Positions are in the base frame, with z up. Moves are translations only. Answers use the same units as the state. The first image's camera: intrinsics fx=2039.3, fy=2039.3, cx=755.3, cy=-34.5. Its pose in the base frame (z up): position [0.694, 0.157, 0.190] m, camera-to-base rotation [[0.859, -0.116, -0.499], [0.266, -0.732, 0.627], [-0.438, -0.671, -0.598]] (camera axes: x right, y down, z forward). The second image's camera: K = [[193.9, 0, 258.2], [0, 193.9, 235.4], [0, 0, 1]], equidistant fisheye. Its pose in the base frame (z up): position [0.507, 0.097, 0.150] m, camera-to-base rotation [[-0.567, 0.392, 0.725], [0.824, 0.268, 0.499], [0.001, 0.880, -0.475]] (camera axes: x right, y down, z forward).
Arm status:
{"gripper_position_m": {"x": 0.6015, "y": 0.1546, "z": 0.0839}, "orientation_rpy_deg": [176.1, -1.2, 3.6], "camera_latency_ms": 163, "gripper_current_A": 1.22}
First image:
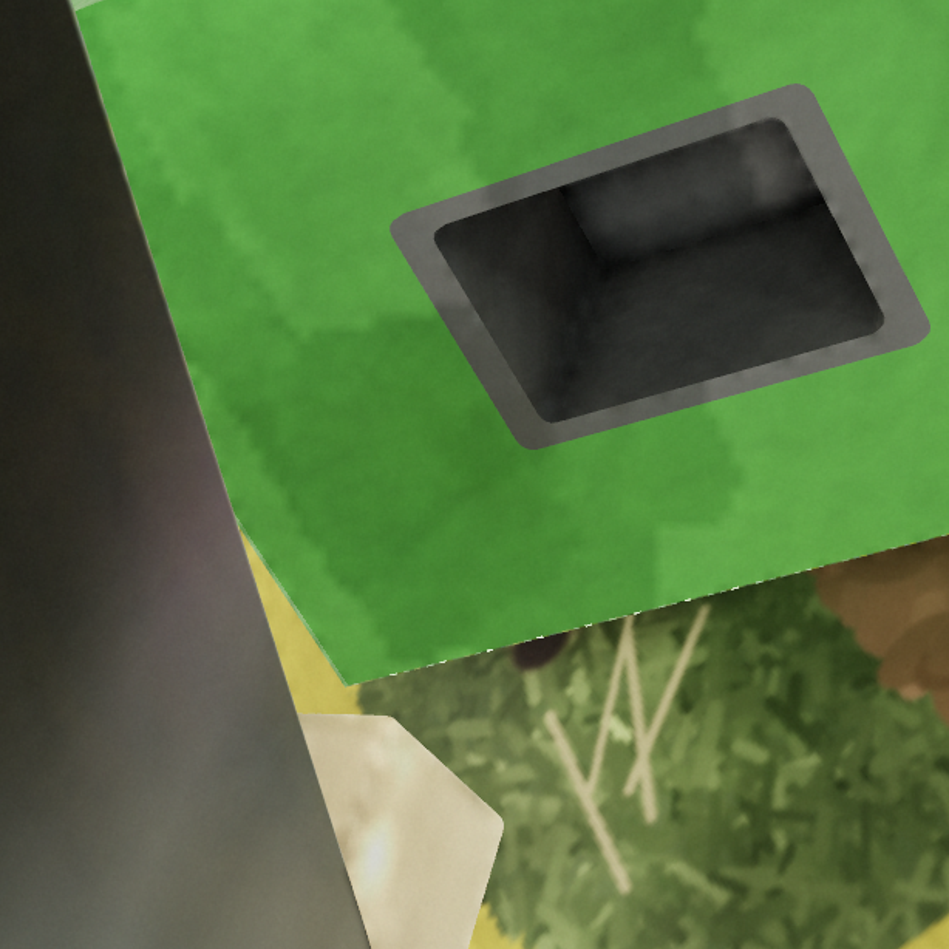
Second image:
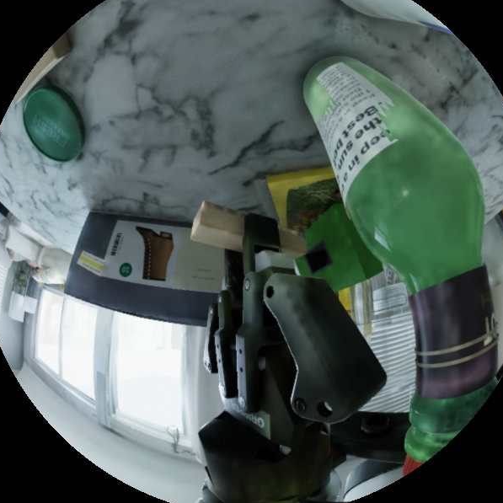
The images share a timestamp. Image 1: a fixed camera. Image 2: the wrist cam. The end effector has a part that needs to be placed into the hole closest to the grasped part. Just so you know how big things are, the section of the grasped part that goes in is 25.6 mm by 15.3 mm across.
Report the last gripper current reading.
1.22 A

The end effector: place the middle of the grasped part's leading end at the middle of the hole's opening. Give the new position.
{"x": 0.6129, "y": 0.1943, "z": 0.0793}
